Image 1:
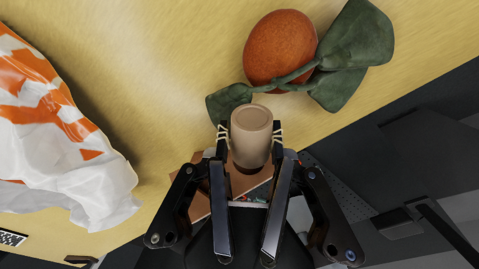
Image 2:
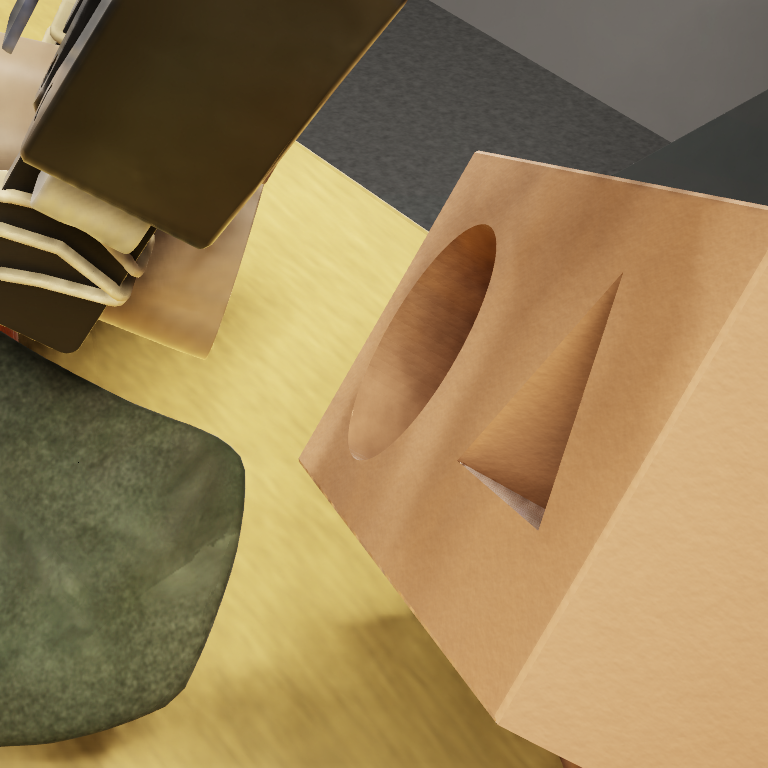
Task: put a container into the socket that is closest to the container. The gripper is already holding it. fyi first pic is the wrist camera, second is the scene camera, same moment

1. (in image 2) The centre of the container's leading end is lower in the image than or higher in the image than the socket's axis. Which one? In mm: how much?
1.7 mm higher
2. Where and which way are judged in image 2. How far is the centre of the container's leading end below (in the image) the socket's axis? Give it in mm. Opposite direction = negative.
-1.7
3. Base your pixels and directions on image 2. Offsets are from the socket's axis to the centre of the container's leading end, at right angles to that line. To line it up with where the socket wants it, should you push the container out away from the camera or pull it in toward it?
Push out
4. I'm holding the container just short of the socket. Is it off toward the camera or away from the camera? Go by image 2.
It's off toward the camera.
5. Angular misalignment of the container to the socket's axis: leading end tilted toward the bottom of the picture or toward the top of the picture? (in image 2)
up
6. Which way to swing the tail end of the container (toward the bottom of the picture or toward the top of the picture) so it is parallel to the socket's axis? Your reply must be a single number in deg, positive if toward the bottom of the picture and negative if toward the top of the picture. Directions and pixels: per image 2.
-13
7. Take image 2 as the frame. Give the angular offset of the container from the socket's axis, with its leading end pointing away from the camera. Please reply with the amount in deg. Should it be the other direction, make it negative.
-7
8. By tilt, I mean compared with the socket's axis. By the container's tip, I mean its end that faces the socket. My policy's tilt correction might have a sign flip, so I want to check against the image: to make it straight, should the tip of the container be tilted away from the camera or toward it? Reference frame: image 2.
The tip should be tilted away from the camera.
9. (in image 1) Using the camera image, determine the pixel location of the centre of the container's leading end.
(250, 150)
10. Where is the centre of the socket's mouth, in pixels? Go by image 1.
(248, 158)
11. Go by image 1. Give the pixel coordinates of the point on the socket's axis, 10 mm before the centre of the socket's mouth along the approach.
(249, 155)
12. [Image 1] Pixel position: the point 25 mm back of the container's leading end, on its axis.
(250, 137)
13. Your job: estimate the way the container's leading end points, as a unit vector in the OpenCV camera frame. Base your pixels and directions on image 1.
[0.03, 0.64, 0.76]
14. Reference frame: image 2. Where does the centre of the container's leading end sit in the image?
(244, 229)
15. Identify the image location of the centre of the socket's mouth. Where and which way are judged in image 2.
(419, 341)
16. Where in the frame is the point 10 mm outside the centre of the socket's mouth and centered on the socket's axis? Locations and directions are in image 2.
(370, 313)
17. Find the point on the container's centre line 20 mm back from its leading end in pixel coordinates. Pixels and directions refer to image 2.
(127, 193)
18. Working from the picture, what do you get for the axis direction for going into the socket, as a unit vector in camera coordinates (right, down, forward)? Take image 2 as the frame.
[0.84, 0.47, 0.27]
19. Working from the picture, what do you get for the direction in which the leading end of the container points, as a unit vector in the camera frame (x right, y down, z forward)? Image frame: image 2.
[0.95, 0.28, 0.15]
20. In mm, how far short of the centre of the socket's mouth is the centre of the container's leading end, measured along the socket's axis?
36.0 mm
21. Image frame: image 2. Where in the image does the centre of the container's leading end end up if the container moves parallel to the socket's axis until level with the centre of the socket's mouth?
(425, 333)
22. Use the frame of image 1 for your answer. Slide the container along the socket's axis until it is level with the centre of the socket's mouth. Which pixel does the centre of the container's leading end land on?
(248, 159)
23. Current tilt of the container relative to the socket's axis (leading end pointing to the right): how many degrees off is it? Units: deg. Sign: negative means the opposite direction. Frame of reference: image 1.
3
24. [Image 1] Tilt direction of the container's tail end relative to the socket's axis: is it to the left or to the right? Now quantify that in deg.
3 degrees left
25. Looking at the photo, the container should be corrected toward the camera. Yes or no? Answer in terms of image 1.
No
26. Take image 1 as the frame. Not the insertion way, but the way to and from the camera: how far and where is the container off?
1.9 mm too close to the camera
